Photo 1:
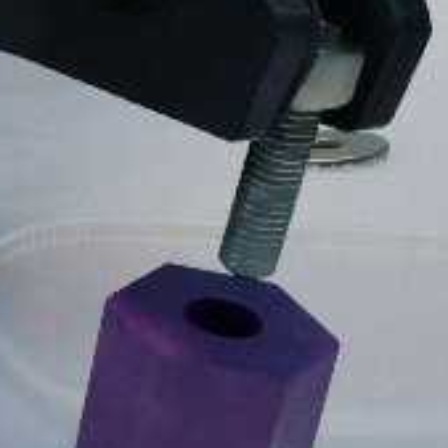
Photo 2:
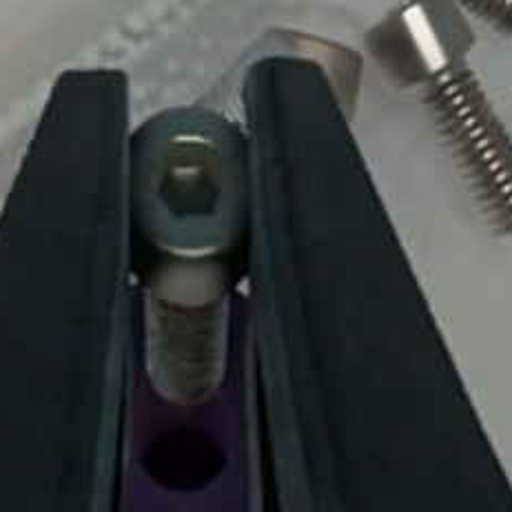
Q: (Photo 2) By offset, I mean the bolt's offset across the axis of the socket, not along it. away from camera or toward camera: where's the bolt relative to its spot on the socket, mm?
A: away from camera, 1.9 mm
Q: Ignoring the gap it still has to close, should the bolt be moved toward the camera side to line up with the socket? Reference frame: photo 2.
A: Yes
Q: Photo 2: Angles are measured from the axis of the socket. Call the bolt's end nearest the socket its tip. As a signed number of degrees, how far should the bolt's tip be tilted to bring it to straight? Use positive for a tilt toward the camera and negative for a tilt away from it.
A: -5°
